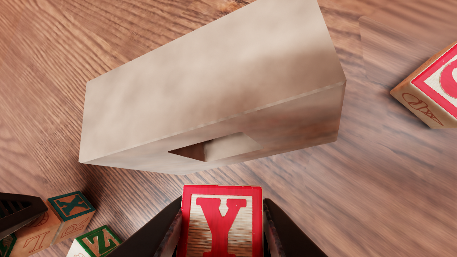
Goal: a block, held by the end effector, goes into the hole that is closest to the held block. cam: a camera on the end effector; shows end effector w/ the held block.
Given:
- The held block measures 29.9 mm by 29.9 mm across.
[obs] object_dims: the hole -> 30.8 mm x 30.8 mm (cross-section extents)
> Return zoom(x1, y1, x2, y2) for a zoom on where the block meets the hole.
zoom(110, 77, 290, 257)
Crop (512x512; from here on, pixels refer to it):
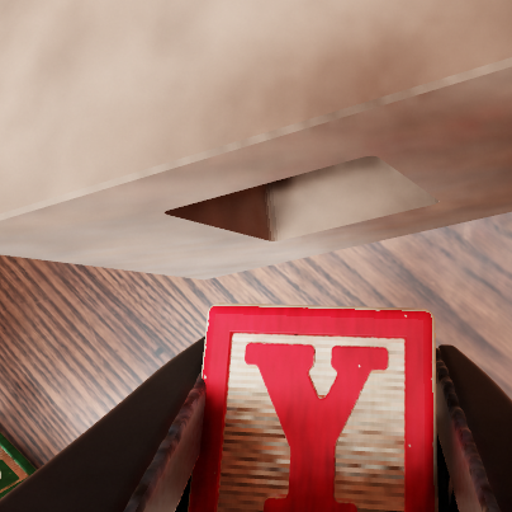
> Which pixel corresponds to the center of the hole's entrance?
(313, 207)
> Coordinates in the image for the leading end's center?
(333, 313)
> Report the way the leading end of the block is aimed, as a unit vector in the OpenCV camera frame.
[0.04, -0.94, 0.33]
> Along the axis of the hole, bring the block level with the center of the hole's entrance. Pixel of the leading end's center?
(320, 219)
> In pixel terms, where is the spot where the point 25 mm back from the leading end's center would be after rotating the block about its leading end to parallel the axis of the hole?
(357, 499)
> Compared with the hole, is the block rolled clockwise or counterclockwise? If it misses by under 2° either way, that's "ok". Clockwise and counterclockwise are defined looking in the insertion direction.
clockwise
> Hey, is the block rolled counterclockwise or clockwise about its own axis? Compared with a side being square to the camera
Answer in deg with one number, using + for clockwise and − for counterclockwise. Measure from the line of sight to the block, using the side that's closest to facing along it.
-8
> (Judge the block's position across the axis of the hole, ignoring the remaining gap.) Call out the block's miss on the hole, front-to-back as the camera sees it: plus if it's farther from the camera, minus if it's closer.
+8 mm
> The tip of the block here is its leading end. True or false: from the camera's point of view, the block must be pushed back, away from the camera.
False
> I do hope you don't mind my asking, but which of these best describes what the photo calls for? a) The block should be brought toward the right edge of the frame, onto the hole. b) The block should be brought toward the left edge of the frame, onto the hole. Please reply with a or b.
b
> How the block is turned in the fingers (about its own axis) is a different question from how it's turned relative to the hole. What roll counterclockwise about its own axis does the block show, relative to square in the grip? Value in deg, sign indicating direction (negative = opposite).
6
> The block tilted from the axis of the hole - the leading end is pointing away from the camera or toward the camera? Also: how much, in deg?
toward, 1°
